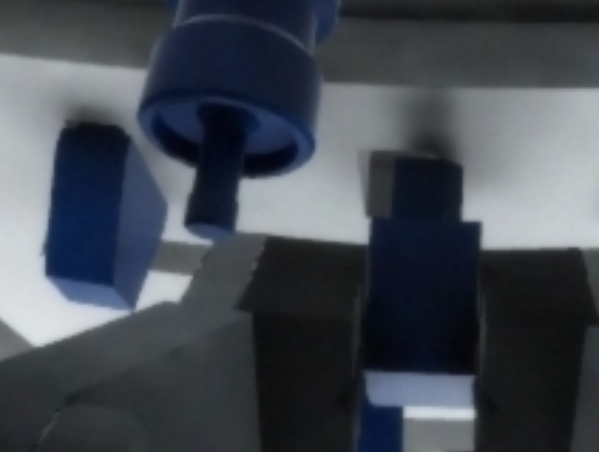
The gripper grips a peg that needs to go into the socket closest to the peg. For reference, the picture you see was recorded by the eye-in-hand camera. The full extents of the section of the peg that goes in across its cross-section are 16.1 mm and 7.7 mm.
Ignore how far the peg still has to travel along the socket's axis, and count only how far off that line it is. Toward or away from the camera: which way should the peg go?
Away from the camera

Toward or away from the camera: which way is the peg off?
Toward the camera

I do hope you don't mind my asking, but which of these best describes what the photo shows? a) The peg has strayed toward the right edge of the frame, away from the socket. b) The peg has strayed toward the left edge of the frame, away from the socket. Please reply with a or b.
a

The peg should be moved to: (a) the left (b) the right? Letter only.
a

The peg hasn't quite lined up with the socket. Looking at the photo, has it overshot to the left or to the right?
It has overshot to the right.
